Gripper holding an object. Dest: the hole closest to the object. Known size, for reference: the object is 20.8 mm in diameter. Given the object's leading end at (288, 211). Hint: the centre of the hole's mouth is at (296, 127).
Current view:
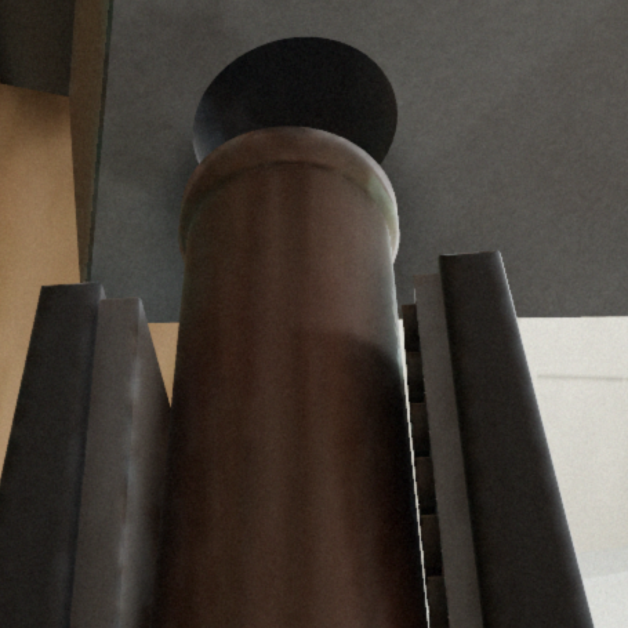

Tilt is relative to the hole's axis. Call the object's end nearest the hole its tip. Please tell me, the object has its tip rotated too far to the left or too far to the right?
Too far to the right.

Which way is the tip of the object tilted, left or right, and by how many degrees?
Right, 10 degrees
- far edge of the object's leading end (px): (312, 293)
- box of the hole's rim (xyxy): [193, 37, 397, 212]
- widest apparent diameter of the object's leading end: 215 px
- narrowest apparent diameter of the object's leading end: 172 px
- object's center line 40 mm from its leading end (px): (288, 563)
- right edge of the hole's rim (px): (395, 97)
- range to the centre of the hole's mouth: 15.3 cm
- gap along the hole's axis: 13.4 mm
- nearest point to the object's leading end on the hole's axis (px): (320, 204)
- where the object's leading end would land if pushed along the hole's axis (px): (267, 133)
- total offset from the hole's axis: 3.1 mm
